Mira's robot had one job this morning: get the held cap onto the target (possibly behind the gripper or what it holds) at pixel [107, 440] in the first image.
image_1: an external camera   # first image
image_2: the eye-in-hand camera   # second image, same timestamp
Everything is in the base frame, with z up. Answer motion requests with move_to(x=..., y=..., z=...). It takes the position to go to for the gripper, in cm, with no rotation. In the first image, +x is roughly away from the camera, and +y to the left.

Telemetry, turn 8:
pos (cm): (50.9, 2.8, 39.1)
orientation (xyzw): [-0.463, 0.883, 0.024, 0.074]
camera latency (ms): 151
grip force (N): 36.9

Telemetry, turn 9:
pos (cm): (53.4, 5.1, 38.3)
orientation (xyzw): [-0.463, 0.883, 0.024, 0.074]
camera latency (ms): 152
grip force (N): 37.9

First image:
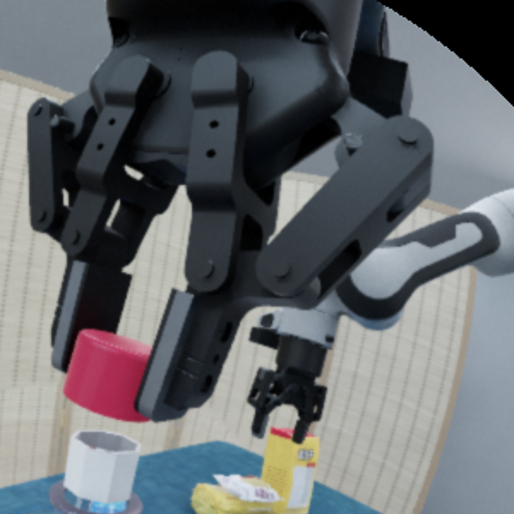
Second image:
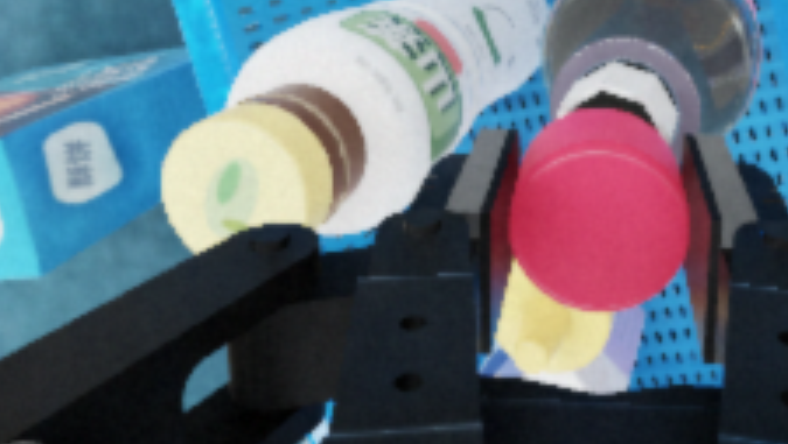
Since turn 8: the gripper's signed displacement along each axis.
(2.5, 2.3, -0.8)
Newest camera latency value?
152 ms
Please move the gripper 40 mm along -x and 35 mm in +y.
move_to(x=49.4, y=8.6, z=38.3)
